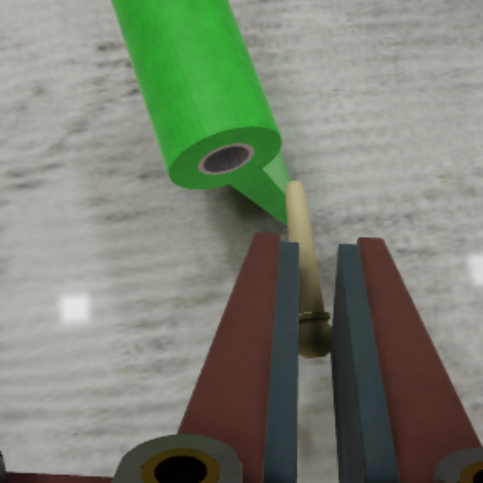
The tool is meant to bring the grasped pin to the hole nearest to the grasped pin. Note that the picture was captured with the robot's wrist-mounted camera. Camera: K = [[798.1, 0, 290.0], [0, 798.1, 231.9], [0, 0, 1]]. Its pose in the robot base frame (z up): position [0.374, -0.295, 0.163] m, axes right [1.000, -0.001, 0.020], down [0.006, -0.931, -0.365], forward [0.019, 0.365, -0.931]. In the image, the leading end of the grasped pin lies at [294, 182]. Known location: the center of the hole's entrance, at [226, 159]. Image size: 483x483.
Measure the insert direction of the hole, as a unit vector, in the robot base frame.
[-0.33, 0.94, 0.00]
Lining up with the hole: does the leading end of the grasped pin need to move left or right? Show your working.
Leading end at [294, 182], hole at [226, 159]
Gap along the axis ≈ 6.4 mm
Pushed straight in, it lands at [281, 151]
Its miss has a component of 54.8 px right
Scale that way ≈ 5.81 px/mm
Offset = 54.8 / 5.81 = 9.4 mm
So: Left
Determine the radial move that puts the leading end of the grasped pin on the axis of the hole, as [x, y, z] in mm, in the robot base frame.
[-9.4, -3.3, 3.2]
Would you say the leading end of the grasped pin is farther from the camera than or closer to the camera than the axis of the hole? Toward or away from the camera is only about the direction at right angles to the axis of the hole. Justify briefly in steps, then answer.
Leading end at [294, 182], hole at [226, 159]
Gap along the axis ≈ 6.4 mm
Pushed straight in, it lands at [281, 151]
Its miss has a component of 11.5 px farther from the camera
Scale that way ≈ 2.55 px/mm
Offset = 11.5 / 2.55 = 4.5 mm
So: Farther
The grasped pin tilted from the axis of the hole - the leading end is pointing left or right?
Right
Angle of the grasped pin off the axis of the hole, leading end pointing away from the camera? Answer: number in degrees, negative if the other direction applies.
-6
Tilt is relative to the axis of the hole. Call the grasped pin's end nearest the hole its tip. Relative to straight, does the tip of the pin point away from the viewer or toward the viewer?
toward
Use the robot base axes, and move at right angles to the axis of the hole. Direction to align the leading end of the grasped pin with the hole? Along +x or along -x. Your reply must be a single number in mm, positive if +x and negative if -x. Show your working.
Move right ≈ -9.4 mm, along [0.93, 0.33, 0.14]
Move farther from the camera ≈ -4.5 mm, along [0.13, 0.05, -0.99]
x: -9.4 × 0.93 + -4.5 × 0.13 = -9.3 mm
So: -9.3
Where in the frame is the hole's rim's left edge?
[203, 168]
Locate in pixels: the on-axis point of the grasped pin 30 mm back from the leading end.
[315, 357]
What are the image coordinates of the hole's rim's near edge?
[221, 149]
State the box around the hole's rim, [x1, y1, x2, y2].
[203, 146, 248, 172]
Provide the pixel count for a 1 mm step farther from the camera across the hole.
2.6
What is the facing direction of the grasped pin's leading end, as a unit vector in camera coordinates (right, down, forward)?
[-0.12, -0.97, 0.23]
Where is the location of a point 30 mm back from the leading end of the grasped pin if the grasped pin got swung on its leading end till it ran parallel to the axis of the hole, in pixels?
[356, 344]
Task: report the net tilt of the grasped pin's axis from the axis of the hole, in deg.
15°
